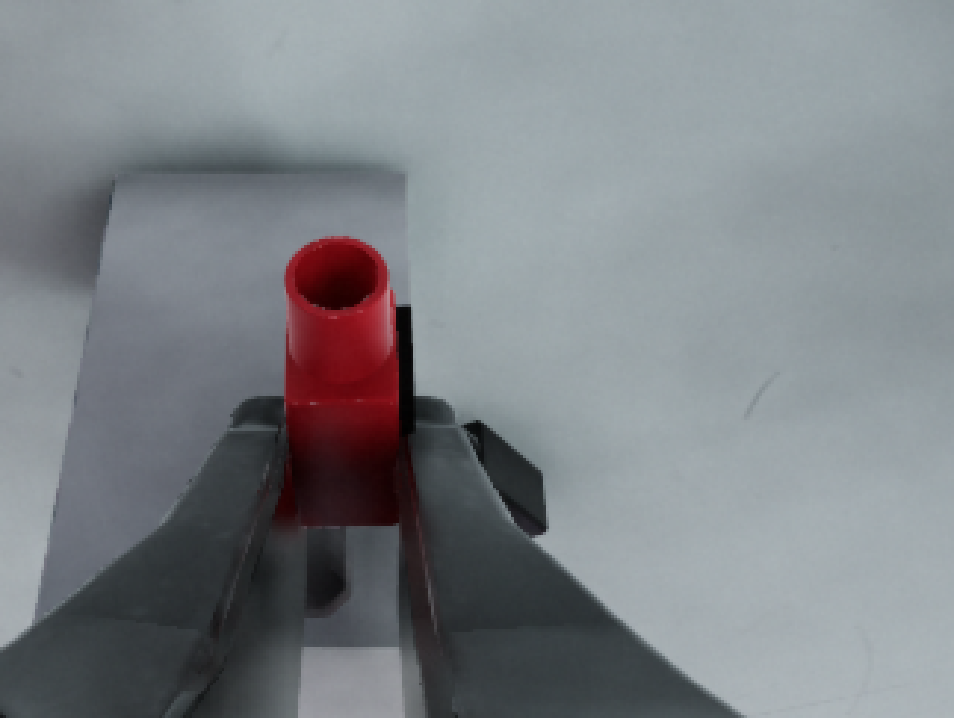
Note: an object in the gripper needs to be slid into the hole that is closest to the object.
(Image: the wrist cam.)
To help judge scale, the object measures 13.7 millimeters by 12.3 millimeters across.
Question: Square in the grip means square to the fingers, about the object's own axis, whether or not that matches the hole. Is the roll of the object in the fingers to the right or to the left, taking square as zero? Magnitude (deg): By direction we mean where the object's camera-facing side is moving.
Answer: 1° right
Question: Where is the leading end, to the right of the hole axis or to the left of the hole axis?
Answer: Right
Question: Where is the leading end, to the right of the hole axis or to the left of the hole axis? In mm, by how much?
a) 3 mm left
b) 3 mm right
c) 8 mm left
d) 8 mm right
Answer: d
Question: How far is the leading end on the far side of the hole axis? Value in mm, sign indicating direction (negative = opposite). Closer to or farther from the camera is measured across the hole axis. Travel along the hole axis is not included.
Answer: -2
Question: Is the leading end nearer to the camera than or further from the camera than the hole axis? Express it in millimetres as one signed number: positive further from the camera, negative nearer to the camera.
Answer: -2
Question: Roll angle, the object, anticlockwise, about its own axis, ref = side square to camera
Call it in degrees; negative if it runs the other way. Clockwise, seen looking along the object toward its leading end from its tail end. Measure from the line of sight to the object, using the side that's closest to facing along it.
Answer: -2
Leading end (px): (356, 469)
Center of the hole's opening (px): (287, 548)
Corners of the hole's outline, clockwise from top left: (234, 491), (346, 492), (344, 608), (224, 608)
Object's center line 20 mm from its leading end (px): (350, 361)
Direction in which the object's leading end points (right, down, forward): [0.03, 0.66, 0.75]
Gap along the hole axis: 20 mm
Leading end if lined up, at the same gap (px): (277, 459)
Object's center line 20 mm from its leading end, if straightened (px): (353, 359)
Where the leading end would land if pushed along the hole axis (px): (358, 557)
